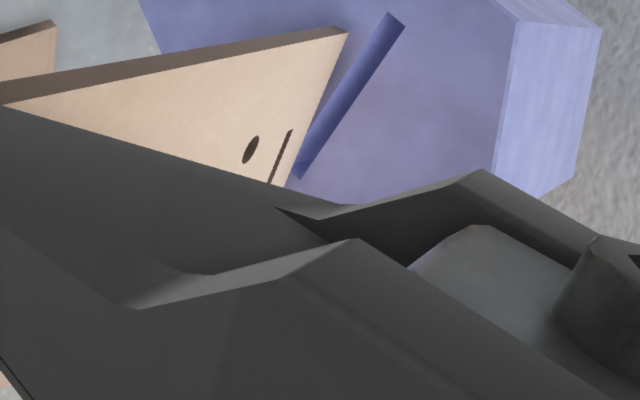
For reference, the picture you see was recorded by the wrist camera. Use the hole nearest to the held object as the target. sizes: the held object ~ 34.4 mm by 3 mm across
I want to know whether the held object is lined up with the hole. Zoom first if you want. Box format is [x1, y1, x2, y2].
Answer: [70, 0, 420, 350]
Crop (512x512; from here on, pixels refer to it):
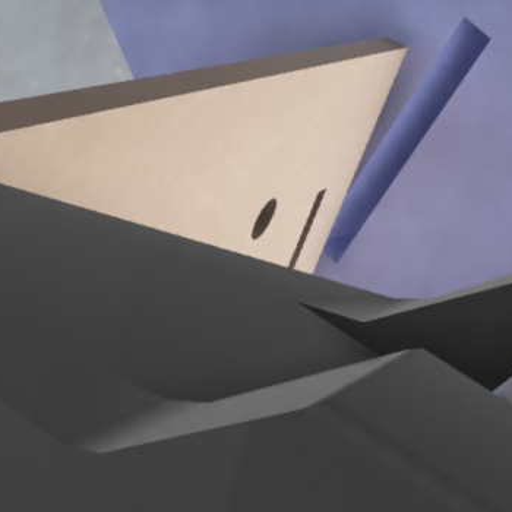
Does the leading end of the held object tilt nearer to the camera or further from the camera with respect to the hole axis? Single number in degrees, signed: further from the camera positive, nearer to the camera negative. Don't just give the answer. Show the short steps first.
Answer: If it were straight, the held object would be seen about 33° from end-on
It's seen about 22° from end-on
Its tail end leans 33 - 22 = 11° nearer to the camera, so its leading end points further from the camera
Answer: 11
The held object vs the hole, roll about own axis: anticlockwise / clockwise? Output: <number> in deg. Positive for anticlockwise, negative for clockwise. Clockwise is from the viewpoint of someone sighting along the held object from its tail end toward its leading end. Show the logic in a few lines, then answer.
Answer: Across its leading end, its midline runs from (334,162) to (354,173)
Matched to the hole, that would run from (335,160) to (353,175)
So it's rolled about 12° anticlockwise
Answer: 12
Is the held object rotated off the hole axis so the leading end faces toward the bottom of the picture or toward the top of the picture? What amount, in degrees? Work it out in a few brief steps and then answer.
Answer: Leading end at (344,167)
30 mm back along its center line: (243,215)
If it were straight, that would be at (190,189)
The difference has a component of 31.9 px toward the bottom of the picture
At about 9.72 px/mm, that's 31.9 / 9.72 = 3.3 mm
Its tail end leans asin(3.3 / 30) = 6° that way, so its leading end points toward the top of the picture
Answer: 6 degrees up
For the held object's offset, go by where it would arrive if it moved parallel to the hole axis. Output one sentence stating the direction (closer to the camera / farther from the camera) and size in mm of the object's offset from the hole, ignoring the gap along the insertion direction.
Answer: The object is 7.4 mm farther from the camera.
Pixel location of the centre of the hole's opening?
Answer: (396,147)
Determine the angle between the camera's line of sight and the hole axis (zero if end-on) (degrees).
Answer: 30
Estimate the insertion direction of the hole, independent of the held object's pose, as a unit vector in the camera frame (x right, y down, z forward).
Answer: [0.52, -0.17, 0.84]
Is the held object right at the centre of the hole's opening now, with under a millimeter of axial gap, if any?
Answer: Yes
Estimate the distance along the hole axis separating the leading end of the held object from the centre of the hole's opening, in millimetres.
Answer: 1.0
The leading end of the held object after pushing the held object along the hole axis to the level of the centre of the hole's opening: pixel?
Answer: (348,167)
